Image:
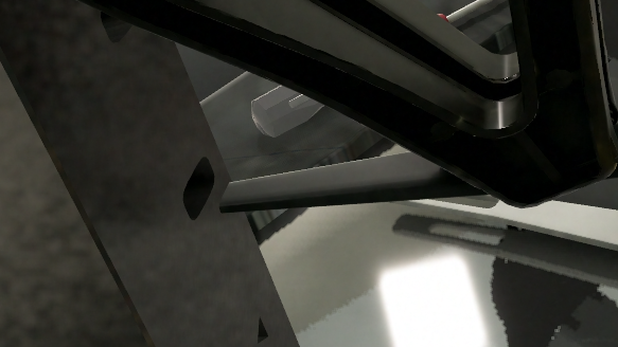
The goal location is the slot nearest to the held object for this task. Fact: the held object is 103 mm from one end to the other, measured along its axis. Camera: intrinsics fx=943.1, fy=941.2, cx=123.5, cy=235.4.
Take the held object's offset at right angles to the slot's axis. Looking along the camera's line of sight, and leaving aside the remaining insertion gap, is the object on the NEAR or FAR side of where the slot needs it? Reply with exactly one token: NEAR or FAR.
NEAR
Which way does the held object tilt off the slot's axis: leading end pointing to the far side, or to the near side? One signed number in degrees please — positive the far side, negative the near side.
-1
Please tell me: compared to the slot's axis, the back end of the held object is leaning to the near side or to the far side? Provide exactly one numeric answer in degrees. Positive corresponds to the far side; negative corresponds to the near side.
1
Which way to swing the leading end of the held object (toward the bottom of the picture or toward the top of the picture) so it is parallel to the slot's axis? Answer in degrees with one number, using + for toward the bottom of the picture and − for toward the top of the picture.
0
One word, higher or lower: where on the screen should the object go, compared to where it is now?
higher
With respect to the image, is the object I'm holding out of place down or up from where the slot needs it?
down
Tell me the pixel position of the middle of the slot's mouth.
(199, 187)
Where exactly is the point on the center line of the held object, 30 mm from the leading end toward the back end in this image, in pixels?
(415, 174)
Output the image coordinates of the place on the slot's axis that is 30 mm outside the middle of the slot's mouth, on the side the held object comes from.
(376, 165)
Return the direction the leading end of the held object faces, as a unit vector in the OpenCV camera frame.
[-0.86, 0.09, 0.51]
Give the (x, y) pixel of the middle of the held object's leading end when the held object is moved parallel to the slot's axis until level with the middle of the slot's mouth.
(190, 201)
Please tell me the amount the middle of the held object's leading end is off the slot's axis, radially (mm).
4.2 mm
